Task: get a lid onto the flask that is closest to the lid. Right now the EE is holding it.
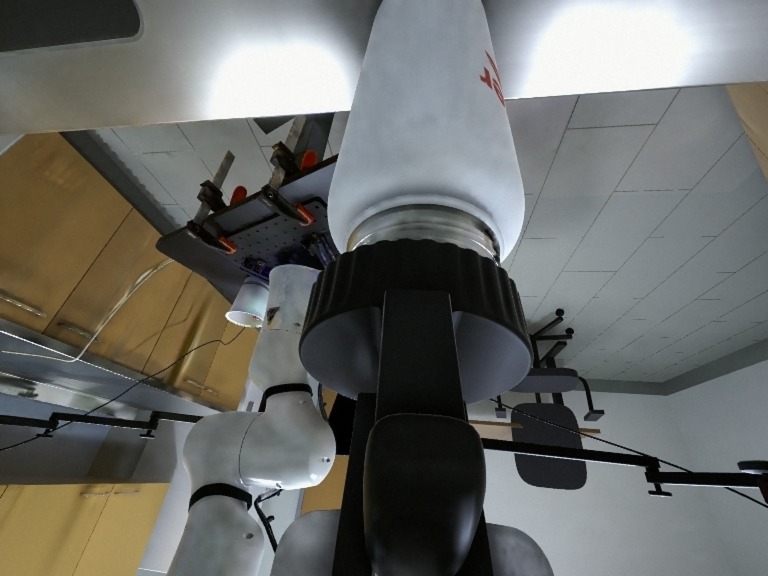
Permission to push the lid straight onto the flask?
No. Swing the lid's rear end 8.3 degrees away from the camera, pivoting on its leading end. Shift the lid 2.7 mm right and 13.4 mm away from the camera. Then push it straight on.
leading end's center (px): (411, 311)
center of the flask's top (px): (419, 289)
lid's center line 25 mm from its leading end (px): (409, 380)
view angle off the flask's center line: 58.4 degrees
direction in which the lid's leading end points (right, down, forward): [0.09, -0.76, 0.64]
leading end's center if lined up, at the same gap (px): (418, 328)
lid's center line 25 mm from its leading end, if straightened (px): (408, 384)
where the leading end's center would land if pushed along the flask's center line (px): (413, 270)
